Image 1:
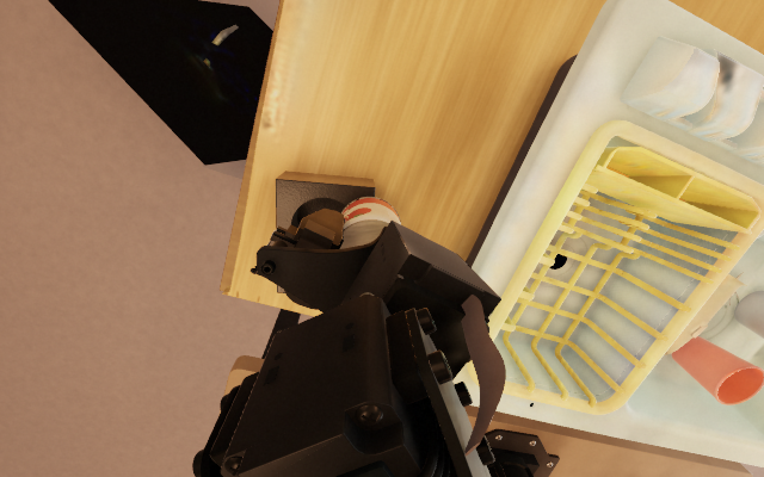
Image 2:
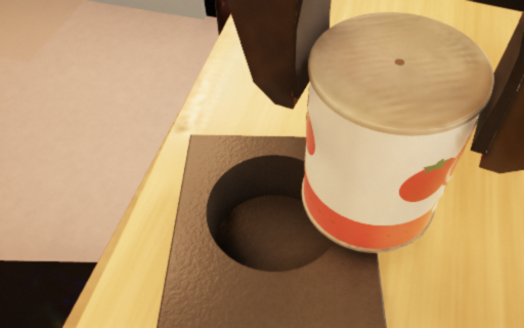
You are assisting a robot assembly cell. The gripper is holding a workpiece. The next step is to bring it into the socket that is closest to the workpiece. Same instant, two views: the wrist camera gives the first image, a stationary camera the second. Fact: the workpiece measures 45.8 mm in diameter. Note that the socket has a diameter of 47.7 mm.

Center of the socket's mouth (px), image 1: (324, 229)
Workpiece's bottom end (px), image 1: (369, 227)
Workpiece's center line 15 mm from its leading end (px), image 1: (370, 234)
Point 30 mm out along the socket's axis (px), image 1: (320, 245)
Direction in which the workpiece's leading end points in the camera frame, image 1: [-0.05, -0.35, 0.94]
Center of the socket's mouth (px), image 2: (274, 208)
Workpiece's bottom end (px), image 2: (366, 194)
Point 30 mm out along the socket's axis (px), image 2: (274, 154)
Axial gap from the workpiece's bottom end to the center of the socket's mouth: 0.2 cm
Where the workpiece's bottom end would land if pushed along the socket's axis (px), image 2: (365, 198)
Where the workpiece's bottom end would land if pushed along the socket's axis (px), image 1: (369, 226)
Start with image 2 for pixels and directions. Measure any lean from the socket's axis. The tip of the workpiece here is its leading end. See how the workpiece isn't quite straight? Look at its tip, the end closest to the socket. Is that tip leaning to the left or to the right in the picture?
Right
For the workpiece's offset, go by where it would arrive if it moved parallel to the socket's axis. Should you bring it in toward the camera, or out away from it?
In toward the camera
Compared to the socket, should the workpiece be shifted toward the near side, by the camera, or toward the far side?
Toward the near side, 10 mm.
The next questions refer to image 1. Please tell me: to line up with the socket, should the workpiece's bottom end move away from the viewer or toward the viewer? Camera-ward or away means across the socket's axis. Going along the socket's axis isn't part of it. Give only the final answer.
Away
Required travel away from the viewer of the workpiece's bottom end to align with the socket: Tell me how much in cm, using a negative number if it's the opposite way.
0.5
